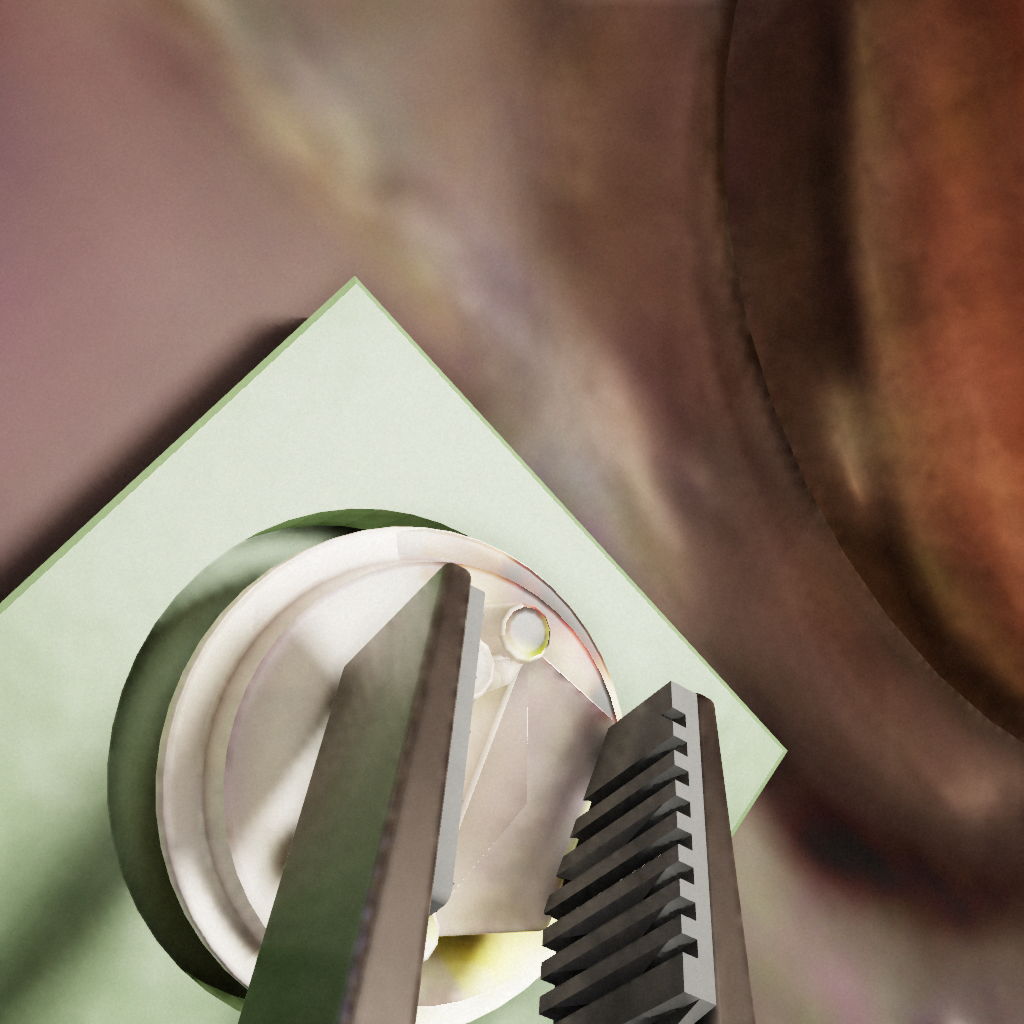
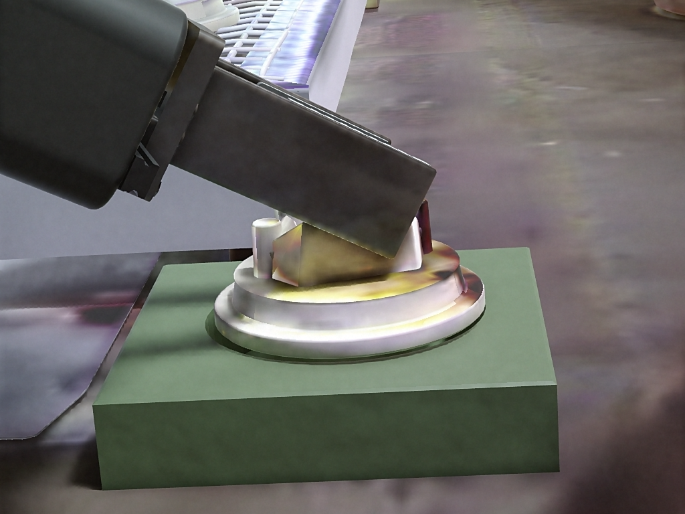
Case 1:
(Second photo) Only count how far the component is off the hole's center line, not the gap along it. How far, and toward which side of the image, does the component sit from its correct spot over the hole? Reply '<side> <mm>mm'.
right 1.3mm
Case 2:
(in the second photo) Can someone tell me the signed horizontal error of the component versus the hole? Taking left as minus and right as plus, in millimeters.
+1.3 mm
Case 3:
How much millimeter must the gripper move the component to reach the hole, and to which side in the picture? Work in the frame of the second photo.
1.3 mm to the left
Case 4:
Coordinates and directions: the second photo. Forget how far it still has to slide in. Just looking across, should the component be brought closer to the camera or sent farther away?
farther away
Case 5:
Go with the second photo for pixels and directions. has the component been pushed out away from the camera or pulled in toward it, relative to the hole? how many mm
pulled in toward the camera, 3.9 mm
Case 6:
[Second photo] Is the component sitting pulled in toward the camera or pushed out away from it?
Pulled in toward the camera, 3.9 mm.
